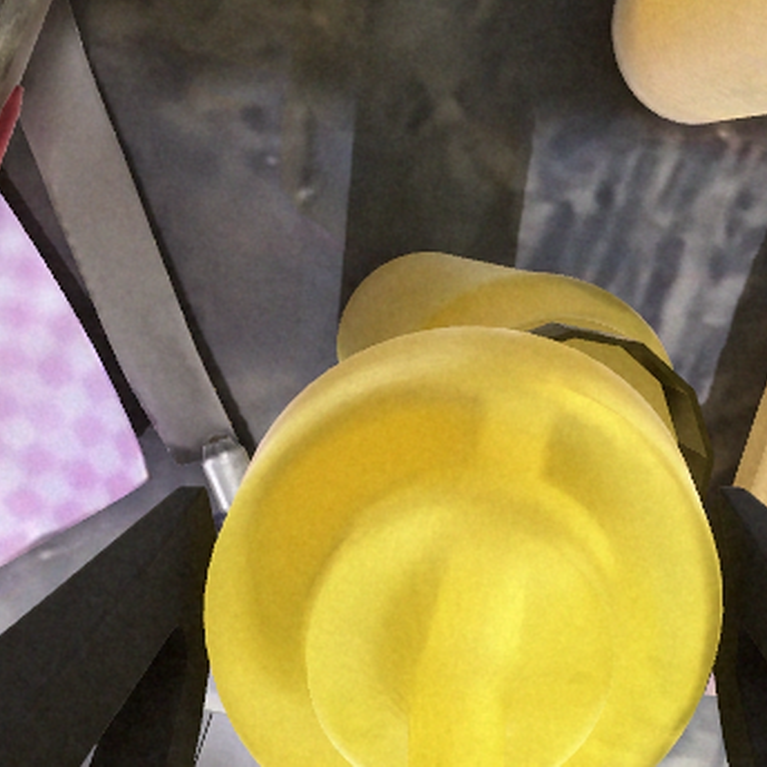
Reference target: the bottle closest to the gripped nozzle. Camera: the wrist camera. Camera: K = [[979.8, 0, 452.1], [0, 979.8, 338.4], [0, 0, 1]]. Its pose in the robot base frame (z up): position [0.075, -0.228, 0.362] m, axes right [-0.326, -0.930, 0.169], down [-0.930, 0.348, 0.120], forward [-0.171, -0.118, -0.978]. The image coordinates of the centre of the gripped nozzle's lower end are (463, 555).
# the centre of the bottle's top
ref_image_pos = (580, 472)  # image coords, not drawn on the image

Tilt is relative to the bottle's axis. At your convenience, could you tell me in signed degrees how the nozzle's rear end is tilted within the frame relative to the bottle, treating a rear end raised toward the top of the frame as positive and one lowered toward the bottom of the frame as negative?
-10°

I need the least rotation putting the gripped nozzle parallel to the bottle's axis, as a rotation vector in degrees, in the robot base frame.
[14, 5, 0]

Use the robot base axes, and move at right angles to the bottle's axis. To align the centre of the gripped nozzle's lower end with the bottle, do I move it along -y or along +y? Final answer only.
-y

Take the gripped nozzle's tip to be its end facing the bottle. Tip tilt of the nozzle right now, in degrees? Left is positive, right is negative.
-11°

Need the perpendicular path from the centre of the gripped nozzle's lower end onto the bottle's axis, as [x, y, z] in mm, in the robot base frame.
[-15.3, -27.3, 0.0]

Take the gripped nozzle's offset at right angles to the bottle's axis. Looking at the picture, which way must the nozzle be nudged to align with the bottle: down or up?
Down

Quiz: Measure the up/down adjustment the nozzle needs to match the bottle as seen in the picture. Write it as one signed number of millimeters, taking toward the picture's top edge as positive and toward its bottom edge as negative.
-5.4 mm
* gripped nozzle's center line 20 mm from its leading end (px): (460, 658)
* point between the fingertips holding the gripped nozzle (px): (460, 528)
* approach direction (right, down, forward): [-0.17, -0.12, 0.98]
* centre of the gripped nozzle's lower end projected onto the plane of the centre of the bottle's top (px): (406, 449)
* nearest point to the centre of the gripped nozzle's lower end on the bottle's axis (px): (711, 584)
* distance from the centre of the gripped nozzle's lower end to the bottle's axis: 31.3 mm
